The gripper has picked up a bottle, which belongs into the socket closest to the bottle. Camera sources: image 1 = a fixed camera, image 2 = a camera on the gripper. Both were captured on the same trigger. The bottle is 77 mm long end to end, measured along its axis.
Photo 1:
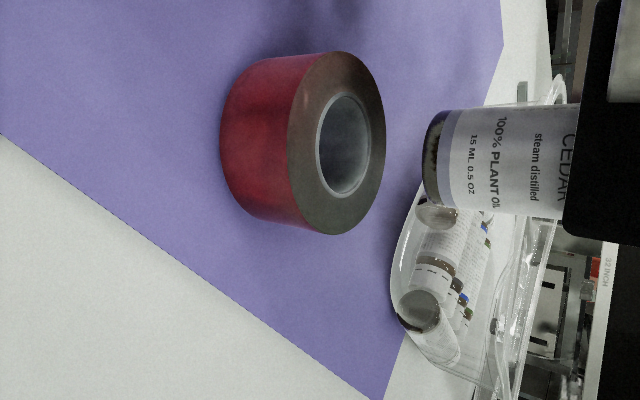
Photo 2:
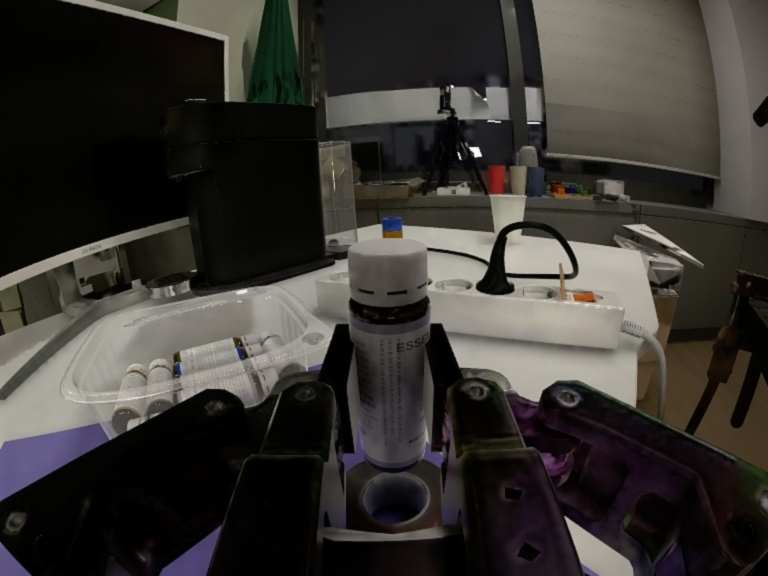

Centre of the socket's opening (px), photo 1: (346, 145)
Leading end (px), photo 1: (438, 158)
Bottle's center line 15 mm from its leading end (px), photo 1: (503, 160)
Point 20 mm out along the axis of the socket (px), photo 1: (412, 148)
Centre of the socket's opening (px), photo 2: (395, 496)
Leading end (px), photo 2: (393, 451)
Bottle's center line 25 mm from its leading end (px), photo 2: (391, 401)
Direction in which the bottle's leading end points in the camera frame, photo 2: [0.03, 0.94, 0.34]
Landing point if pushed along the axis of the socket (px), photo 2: (395, 492)
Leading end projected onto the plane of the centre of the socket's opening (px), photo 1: (346, 153)

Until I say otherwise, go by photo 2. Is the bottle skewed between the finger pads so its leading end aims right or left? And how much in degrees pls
0°

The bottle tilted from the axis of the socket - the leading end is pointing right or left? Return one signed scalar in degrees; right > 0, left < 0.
-1

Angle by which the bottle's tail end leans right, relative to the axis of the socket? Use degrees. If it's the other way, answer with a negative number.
1

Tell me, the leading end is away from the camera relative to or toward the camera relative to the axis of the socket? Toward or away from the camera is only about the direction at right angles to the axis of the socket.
Away

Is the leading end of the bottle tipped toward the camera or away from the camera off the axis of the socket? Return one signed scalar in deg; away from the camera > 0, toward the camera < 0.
1
